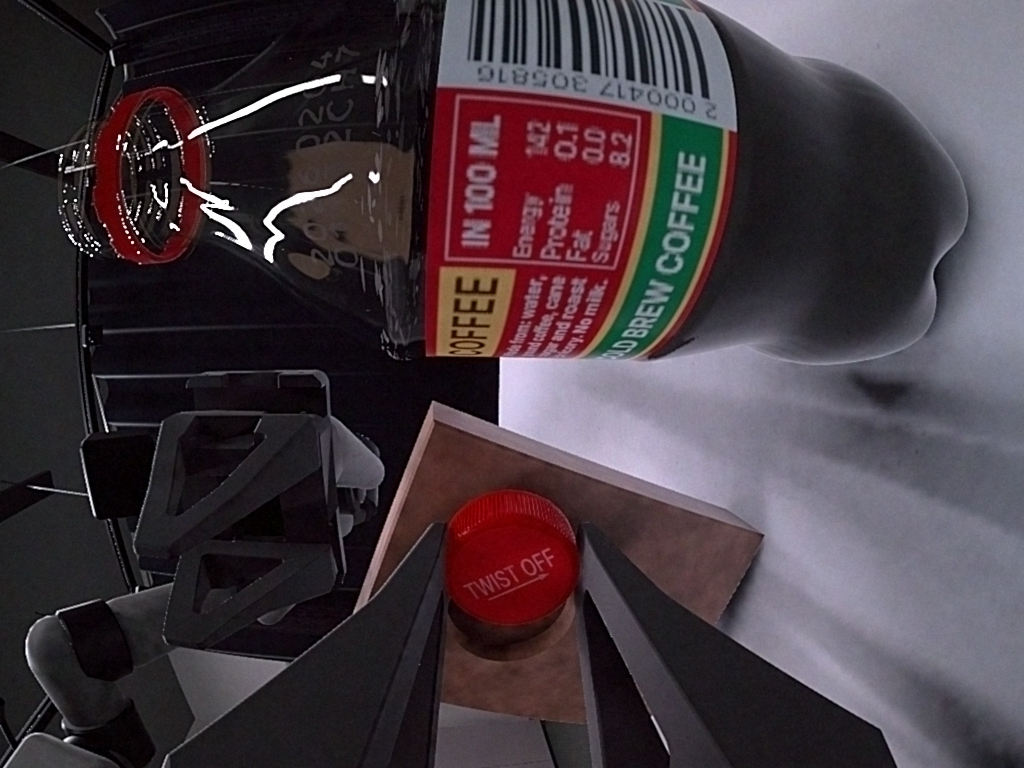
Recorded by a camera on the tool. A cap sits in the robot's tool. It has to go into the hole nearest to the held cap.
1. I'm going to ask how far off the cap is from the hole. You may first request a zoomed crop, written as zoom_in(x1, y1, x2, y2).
zoom_in(200, 248, 720, 768)
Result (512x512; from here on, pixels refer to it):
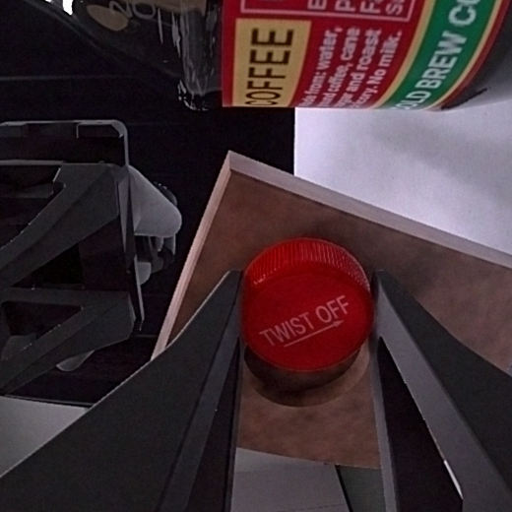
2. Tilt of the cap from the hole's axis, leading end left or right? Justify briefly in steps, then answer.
Leading end at (304, 294)
10 mm back along its center line: (306, 317)
If it were straight, that would be at (312, 315)
The difference has a component of 6.4 px left
At about 4.63 px/mm, that's 6.4 / 4.63 = 1.4 mm
Its tail end leans asin(1.4 / 10) = 8° that way, so its leading end points right
Answer: Right
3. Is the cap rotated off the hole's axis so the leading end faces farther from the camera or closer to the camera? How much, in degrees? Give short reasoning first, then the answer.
Leading end at (304, 294)
10 mm back along its center line: (306, 317)
If it were straight, that would be at (312, 315)
The difference has a component of 1.1 px farther from the camera
At about 3.84 px/mm, that's 1.1 / 3.84 = 0.3 mm
Its tail end leans asin(0.3 / 10) = 2° that way, so its leading end points closer to the camera
Answer: 2° closer
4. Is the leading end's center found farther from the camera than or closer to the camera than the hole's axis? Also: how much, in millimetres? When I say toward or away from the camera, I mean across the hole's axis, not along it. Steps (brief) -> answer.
Leading end at (304, 294), hole at (308, 360)
Gap along the axis ≈ 4.7 mm
Pushed straight in, it lands at (301, 285)
Its miss has a component of 73.8 px closer to the camera
Scale that way ≈ 3.23 px/mm
Offset = 73.8 / 3.23 = 22.8 mm
Answer: 22.8 mm closer
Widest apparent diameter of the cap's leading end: 126 px
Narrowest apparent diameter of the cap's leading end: 105 px
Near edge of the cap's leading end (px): (287, 239)
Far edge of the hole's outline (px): (322, 403)
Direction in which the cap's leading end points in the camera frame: [-0.04, -0.21, 0.98]
